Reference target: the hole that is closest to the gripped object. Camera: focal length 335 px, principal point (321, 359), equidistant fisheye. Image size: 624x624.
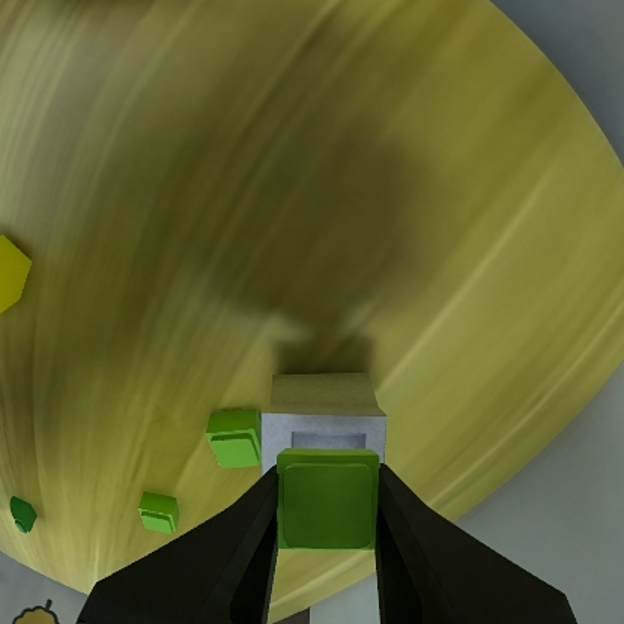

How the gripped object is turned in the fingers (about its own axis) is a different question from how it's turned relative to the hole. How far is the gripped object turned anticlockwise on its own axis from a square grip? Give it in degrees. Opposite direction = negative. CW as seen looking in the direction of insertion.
1.4

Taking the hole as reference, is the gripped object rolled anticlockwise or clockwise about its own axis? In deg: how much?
anticlockwise, 1.2 degrees

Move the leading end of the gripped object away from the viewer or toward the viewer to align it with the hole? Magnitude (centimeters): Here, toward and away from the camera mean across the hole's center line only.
away, 0.2 cm

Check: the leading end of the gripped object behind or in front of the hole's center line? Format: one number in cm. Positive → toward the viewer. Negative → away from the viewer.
0.2

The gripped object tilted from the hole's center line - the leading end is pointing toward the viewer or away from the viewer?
away

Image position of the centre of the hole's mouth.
(327, 468)

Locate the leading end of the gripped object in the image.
(327, 491)

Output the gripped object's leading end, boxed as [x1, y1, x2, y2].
[284, 447, 372, 531]

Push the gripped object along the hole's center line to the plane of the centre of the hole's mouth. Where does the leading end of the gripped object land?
(327, 464)

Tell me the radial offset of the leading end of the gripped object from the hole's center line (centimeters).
0.2 cm
